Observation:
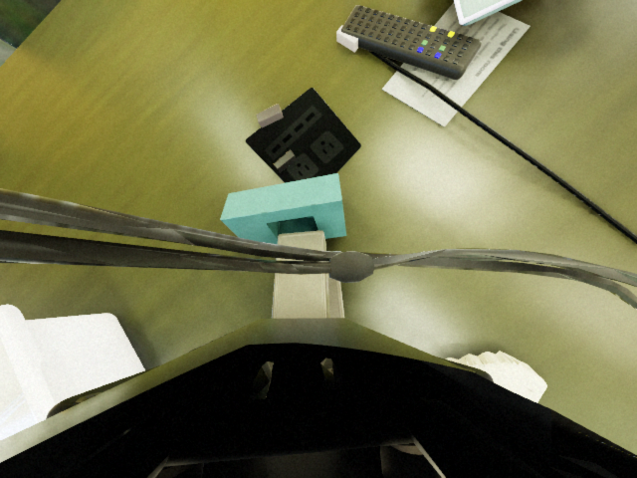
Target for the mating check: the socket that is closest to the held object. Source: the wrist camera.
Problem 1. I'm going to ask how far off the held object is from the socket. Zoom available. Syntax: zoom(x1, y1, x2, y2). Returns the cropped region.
zoom(240, 180, 390, 330)
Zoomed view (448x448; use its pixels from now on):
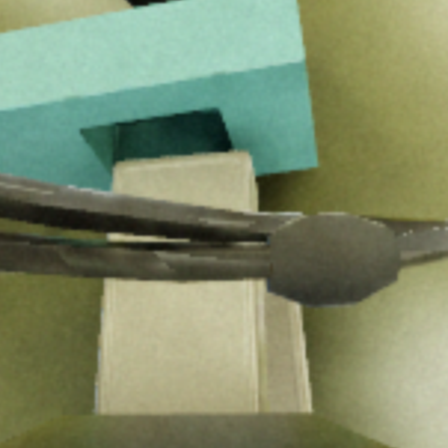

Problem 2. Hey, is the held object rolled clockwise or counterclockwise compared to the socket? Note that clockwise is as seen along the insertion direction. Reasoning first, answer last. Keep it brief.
Across its leading end, its midline runs from x=125, y=178 to x=253, y=167
Matched to the socket, that would run from x=127, y=180 to x=252, y=165
So it's rolled about 4° clockwise
So: clockwise

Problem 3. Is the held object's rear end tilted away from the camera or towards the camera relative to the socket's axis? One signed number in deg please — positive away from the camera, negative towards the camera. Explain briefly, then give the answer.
If it were straight, the held object would be seen about 57° from end-on
It's seen about 63° from end-on
Its rear end leans 63 - 57 = 6° away from the camera, so its leading end points towards the camera
So: 6

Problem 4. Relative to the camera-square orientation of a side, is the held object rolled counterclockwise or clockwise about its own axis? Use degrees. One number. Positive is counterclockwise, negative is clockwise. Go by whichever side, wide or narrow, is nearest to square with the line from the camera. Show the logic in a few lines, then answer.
Across its leading end, its midline runs from x=125, y=178 to x=253, y=167
Square to the camera, that would run from x=123, y=172 to x=252, y=173
So it's rolled about 11° counterclockwise
So: 11

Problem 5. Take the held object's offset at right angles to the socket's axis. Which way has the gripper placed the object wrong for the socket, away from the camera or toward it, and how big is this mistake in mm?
Away from the camera, 6.8 mm.

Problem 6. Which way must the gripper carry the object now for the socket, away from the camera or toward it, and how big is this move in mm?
Toward the camera, 6.8 mm.

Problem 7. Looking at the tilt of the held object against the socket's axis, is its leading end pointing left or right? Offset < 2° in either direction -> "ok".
ok

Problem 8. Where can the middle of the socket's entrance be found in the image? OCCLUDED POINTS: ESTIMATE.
x=160, y=144

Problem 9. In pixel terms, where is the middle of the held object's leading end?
x=188, y=173

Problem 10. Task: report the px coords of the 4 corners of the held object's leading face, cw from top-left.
x=113, y=160, x=249, y=148, x=256, y=185, x=136, y=194

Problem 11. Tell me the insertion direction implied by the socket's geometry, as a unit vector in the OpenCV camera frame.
[-0.03, -0.84, 0.54]

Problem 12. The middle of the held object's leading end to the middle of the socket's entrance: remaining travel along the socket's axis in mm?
6.9 mm

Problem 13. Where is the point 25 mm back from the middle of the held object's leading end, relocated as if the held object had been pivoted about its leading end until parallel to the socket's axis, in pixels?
x=187, y=237

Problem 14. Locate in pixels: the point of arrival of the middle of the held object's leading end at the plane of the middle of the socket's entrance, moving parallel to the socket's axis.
x=189, y=157
